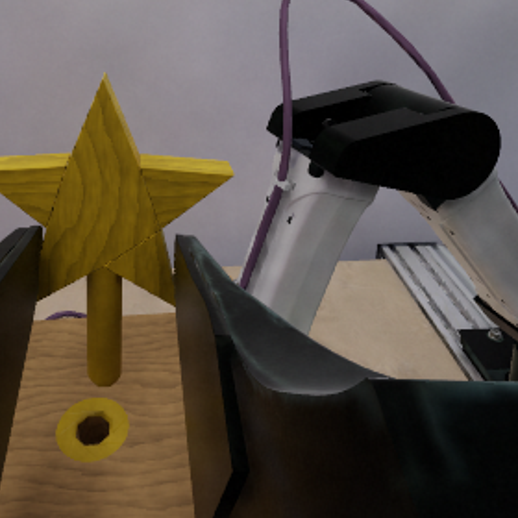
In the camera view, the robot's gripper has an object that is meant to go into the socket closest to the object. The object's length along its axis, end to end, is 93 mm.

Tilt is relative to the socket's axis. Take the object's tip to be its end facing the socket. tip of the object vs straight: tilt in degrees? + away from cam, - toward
-2°
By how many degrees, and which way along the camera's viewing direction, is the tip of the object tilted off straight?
2° toward the camera
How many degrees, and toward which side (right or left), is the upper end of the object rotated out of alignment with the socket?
7° to the right
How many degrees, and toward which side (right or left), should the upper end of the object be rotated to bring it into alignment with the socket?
7° to the left
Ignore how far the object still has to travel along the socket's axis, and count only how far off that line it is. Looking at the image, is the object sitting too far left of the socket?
No
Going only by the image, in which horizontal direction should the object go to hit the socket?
Leftward
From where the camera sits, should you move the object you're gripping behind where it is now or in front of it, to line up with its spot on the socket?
Behind
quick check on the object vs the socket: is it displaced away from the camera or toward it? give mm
toward the camera, 7.2 mm
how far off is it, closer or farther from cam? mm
closer, 7.2 mm
